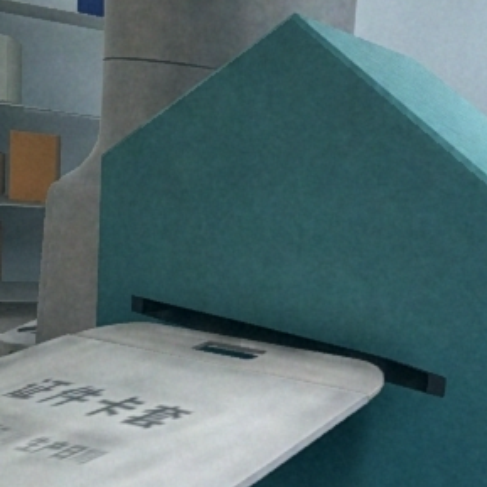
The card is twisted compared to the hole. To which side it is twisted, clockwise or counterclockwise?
Counterclockwise

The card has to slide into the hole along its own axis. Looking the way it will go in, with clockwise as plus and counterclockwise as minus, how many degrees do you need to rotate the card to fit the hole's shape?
+4°

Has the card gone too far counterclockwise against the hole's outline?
Yes

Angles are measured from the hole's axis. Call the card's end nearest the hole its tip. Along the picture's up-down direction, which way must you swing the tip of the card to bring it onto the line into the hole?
Downward

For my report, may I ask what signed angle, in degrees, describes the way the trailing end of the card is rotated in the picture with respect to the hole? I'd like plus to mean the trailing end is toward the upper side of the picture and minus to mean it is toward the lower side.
-11°

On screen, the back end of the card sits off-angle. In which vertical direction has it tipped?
Down
